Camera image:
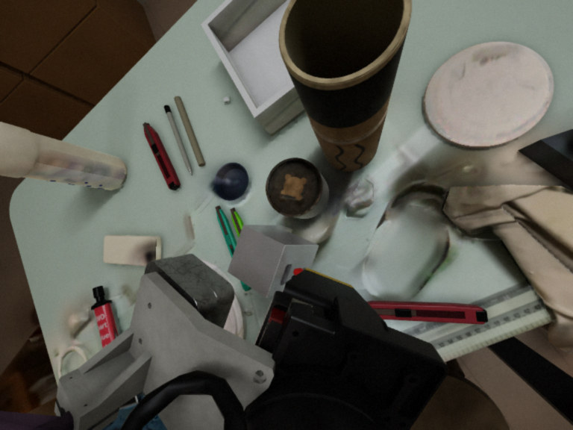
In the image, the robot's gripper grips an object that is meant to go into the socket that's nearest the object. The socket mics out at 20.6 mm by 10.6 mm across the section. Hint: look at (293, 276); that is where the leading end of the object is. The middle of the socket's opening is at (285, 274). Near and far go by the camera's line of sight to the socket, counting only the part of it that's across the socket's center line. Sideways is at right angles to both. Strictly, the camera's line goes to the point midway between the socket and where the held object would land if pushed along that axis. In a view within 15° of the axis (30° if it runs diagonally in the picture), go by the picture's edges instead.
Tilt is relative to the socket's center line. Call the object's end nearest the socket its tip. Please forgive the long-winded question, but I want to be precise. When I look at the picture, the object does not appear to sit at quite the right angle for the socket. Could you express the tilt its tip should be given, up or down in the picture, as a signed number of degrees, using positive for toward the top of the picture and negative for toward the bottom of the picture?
-11°

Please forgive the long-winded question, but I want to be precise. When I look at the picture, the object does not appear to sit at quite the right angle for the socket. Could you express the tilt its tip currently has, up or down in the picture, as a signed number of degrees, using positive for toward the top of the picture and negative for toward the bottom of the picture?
+11°

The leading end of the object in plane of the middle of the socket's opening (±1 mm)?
No

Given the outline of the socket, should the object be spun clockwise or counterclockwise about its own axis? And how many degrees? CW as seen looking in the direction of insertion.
Clockwise, 6°

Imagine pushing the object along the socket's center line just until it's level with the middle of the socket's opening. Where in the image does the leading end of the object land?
(287, 272)

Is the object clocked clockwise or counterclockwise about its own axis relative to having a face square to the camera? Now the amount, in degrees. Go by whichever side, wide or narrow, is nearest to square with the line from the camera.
Counterclockwise, 32°

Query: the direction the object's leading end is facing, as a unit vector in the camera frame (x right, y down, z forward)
[-0.62, -0.40, 0.67]

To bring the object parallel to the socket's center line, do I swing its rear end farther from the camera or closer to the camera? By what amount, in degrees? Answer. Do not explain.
Farther, 10°

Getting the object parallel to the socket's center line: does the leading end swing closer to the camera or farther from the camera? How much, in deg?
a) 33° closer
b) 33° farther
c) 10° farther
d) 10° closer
d

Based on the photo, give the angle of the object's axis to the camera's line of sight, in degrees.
58°
